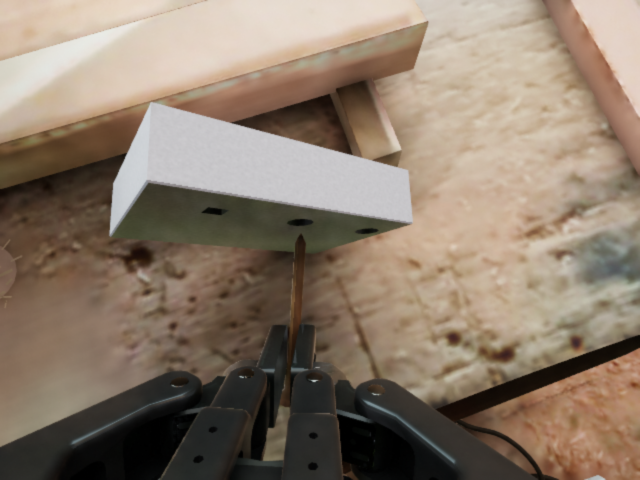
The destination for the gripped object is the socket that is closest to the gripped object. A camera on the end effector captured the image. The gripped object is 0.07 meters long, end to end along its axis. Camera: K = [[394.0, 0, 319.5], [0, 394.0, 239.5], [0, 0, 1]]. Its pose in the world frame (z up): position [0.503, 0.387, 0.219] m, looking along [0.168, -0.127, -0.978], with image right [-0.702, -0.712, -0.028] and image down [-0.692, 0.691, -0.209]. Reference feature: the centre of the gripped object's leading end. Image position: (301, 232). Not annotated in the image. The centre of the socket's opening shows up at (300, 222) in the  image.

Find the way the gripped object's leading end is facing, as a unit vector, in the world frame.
[0.63, -0.73, 0.26]
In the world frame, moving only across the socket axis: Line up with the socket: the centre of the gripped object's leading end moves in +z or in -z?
+z
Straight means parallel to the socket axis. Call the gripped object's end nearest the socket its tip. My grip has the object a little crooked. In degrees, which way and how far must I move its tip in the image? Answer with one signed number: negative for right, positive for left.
5°
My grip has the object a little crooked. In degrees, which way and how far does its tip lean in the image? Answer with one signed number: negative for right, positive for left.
-5°
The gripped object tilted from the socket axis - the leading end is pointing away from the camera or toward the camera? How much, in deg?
toward, 16°
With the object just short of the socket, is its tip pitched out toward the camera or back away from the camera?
Out toward the camera
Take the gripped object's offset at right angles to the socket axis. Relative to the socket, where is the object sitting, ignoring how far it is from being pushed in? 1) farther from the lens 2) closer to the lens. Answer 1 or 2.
1
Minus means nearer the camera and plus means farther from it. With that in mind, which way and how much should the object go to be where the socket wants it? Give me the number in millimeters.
-5.8 mm
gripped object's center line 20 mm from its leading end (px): (297, 281)
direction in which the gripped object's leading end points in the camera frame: [0.07, -1.00, -0.06]
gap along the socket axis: 2.7 mm
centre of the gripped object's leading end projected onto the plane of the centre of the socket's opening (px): (300, 226)
